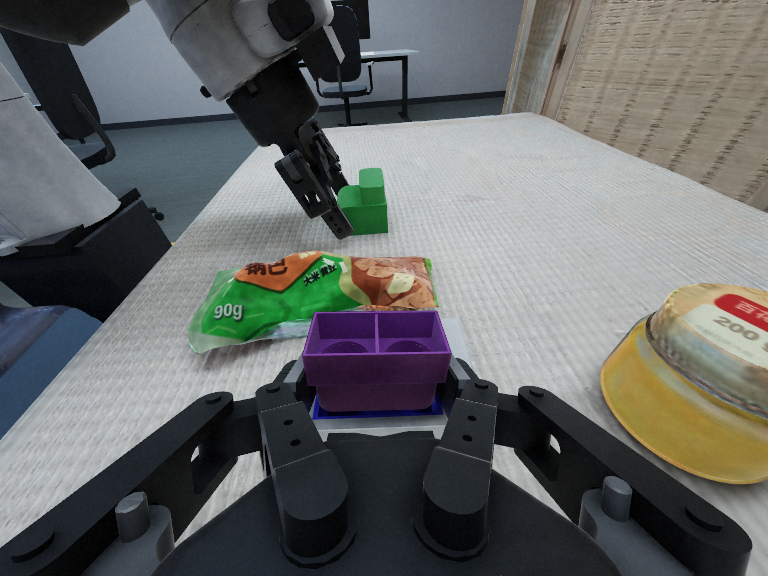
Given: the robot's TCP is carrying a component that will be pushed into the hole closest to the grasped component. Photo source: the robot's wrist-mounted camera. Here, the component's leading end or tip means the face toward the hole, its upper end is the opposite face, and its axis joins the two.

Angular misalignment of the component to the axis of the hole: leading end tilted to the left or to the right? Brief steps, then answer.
Leading end at (376, 387)
30 mm back along its center line: (376, 345)
If it were straight, that would be at (372, 354)
The difference has a component of 5.9 px to the right
At about 2.12 px/mm, that's 5.9 / 2.12 = 2.8 mm
Its upper end leans asin(2.8 / 30) = 5° that way, so its leading end points to the left
=> Left

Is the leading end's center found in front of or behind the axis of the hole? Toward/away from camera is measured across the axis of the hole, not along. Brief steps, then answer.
Leading end at (376, 387), hole at (377, 386)
Gap along the axis ≈ 10.4 mm
Pushed straight in, it lands at (377, 396)
Its miss has a component of 10.7 px toward the viewer
Scale that way ≈ 1.65 px/mm
Offset = 10.7 / 1.65 = 6.5 mm
=> In front

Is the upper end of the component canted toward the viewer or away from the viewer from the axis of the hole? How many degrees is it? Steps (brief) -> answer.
If it were straight, the component would be seen about 29° from end-on
It's seen about 39° from end-on
Its upper end leans 39 - 29 = 10° away from the viewer, so its leading end points toward the viewer
=> Away, 10°

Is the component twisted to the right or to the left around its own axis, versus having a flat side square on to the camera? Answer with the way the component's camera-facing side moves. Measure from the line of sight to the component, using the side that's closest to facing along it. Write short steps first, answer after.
Across its leading end, its midline runs from (319, 388) to (432, 386)
Square to the camera, that would run from (320, 387) to (432, 387)
So it's rolled about 2° to the right
=> Right
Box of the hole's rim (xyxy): [317, 359, 437, 416]
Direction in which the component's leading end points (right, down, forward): [-0.02, 0.86, 0.52]
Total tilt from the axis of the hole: 12°
